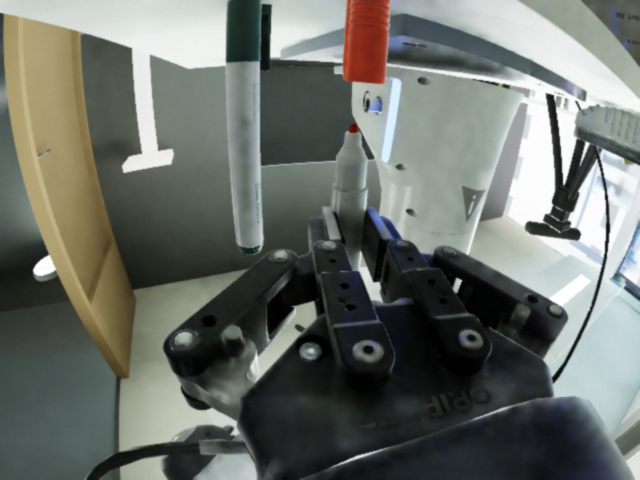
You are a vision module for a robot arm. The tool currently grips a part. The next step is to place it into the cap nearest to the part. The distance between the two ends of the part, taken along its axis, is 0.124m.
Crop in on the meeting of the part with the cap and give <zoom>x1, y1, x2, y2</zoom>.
<zoom>270, 60, 410, 200</zoom>
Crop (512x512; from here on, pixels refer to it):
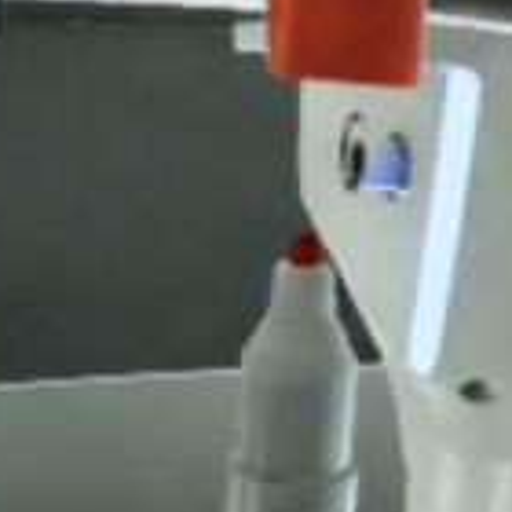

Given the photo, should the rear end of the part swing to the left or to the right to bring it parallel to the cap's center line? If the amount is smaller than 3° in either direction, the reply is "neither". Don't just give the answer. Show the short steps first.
Leading end at (306, 233)
30 mm back along its center line: (292, 459)
If it were straight, that would be at (291, 461)
The difference has a component of 1.5 px to the right
At about 7.66 px/mm, that's 1.5 / 7.66 = 0.2 mm
Its rear end leans asin(0.2 / 30) = 0° that way
Answer: neither

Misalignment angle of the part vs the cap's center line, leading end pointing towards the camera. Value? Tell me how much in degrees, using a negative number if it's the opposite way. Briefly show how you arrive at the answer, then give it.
Leading end at (306, 233)
30 mm back along its center line: (292, 459)
If it were straight, that would be at (291, 461)
The difference has a component of 2.2 px further from the camera
At about 2.63 px/mm, that's 2.2 / 2.63 = 0.8 mm
Its rear end leans asin(0.8 / 30) = 2° that way, so its leading end points nearer to the camera
Answer: 2

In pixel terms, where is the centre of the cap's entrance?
(347, 81)

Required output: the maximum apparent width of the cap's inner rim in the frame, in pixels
127 px

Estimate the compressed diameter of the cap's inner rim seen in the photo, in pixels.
2 px

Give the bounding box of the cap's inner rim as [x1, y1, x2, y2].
[284, 77, 410, 87]

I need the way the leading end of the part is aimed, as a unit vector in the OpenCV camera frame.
[0.02, -0.85, -0.53]

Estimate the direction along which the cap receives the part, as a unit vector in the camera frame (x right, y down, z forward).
[0.03, -0.86, -0.51]

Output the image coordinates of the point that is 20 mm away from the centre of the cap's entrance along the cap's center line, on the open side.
(336, 246)

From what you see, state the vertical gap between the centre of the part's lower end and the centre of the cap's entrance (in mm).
19.2 mm

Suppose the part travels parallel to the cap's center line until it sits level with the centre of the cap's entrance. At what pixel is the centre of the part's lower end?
(315, 78)

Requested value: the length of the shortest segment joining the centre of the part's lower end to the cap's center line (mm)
4.8 mm
